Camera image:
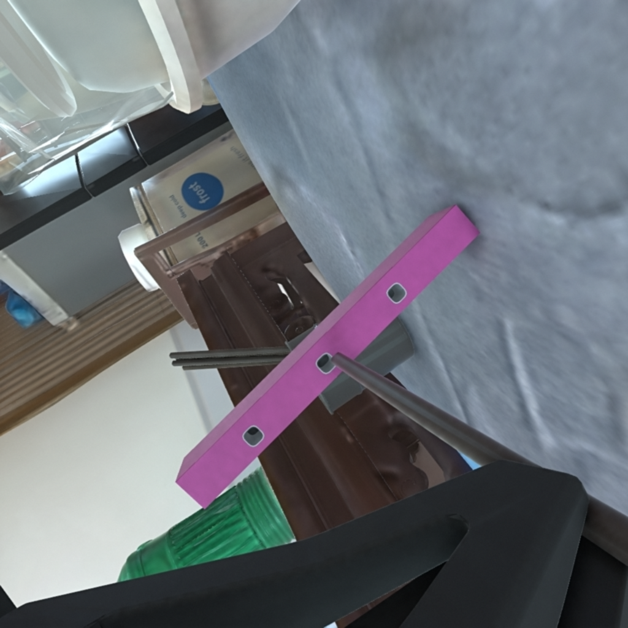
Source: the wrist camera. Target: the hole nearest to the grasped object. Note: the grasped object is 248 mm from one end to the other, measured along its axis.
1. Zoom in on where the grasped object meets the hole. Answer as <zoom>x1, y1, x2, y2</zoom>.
<zoom>290, 310, 390, 410</zoom>
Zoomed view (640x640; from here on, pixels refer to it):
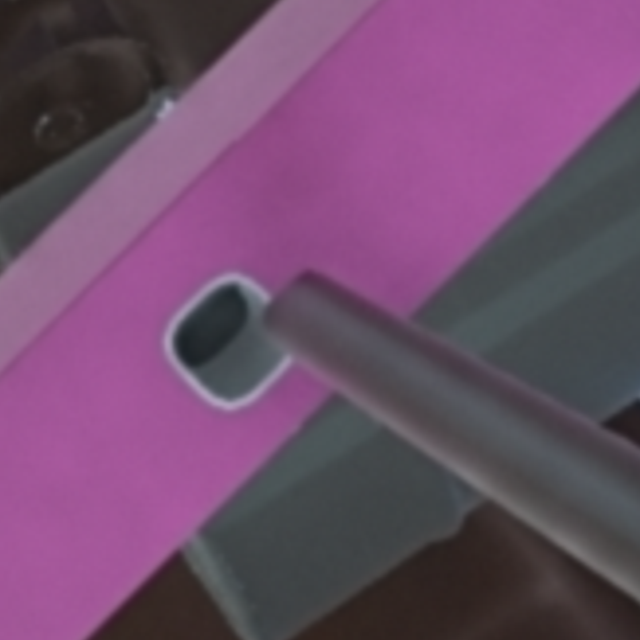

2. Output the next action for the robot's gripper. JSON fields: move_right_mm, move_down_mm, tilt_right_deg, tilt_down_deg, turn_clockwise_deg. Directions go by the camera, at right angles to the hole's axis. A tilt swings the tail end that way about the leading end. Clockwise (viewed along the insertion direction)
{"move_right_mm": -3.7, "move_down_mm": 2.8, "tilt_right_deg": -1, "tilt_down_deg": 0, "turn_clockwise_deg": 0}

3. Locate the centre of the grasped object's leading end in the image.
(306, 316)

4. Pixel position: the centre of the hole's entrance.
(231, 341)

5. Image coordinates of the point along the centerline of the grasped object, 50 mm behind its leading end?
(516, 446)

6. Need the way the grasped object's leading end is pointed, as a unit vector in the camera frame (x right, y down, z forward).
[-0.17, -0.04, 0.98]

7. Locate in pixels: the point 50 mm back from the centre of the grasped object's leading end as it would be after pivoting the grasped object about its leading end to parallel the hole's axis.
(498, 440)

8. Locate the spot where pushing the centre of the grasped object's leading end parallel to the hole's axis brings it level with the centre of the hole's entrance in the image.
(283, 301)

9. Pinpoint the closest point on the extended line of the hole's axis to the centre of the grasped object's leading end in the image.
(252, 358)
